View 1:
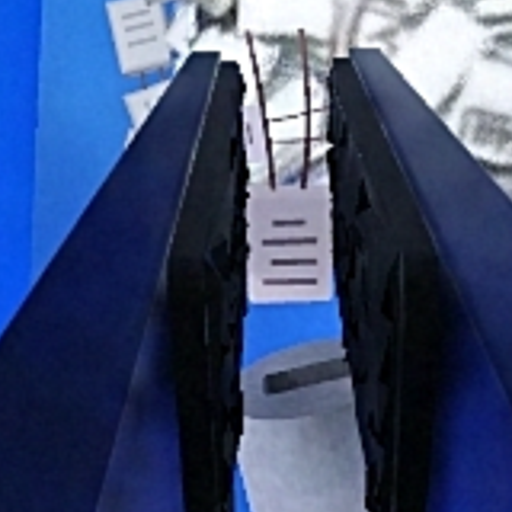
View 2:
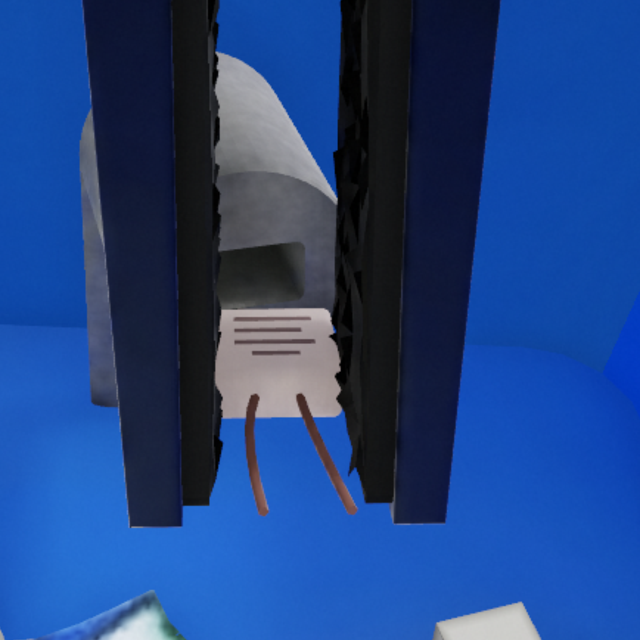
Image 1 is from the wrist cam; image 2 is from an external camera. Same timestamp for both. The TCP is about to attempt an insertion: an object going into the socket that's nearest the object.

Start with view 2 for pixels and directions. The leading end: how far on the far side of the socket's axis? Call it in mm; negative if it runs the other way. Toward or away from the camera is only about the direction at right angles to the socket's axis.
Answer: -1.6

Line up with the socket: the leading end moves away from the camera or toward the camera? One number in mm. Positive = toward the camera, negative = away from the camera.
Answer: -1.6

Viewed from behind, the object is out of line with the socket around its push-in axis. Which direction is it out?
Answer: Clockwise

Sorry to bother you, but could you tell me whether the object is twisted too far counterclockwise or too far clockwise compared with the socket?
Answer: Clockwise

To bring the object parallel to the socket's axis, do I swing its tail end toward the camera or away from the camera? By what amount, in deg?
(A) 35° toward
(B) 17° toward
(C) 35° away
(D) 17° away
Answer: D
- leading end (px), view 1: (290, 294)
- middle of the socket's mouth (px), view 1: (309, 374)
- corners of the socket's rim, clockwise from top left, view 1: (263, 375), (353, 353), (359, 373), (263, 396)
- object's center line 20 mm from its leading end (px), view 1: (287, 148)
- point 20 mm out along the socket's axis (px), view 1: (275, 231)
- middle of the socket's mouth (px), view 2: (241, 278)
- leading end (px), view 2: (270, 330)
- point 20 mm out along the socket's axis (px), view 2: (294, 398)
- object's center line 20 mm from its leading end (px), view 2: (280, 421)
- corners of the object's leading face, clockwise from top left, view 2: (211, 307), (329, 306), (329, 353), (212, 355)
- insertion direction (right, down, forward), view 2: [-0.23, -0.55, 0.80]
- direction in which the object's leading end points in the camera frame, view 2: [-0.02, -0.35, 0.93]
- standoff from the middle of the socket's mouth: 11.9 mm
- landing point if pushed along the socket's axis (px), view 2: (241, 263)
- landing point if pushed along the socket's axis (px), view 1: (310, 379)
